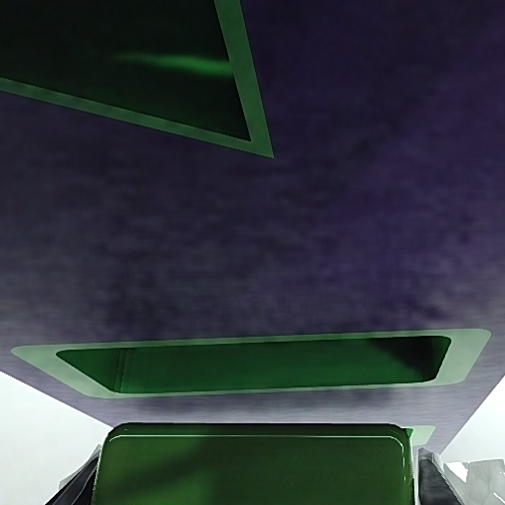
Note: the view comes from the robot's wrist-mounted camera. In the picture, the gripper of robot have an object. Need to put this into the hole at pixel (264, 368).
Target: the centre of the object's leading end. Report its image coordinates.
[264, 431]

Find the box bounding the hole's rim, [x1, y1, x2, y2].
[48, 334, 454, 394]

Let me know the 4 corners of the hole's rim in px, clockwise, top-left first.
[48, 350], [454, 334], [433, 382], [116, 394]

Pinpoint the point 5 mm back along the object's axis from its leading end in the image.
[261, 467]

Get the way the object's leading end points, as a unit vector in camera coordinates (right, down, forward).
[0.00, -0.83, 0.55]

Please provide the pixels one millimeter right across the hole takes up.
7.8

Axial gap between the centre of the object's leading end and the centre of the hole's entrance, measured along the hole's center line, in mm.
3.8 mm

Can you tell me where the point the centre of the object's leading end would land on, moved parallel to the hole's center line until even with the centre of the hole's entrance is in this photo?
[265, 405]

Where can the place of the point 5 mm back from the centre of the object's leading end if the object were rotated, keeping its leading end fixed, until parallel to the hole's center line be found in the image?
[262, 467]

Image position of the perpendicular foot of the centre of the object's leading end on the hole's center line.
[263, 399]

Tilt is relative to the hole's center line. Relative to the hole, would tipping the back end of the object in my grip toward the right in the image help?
Yes

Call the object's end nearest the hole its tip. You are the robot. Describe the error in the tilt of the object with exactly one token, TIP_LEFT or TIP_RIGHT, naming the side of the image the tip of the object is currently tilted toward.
TIP_RIGHT

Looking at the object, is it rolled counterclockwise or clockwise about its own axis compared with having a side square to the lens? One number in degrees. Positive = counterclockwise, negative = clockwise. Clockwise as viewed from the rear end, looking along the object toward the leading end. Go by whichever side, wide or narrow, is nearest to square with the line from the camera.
+5

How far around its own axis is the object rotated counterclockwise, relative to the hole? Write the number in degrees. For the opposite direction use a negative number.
-3

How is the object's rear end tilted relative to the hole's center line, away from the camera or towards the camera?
away

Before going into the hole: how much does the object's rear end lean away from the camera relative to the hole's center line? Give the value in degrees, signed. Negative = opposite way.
+2

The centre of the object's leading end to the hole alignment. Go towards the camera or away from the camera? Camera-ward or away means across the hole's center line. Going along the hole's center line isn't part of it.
towards
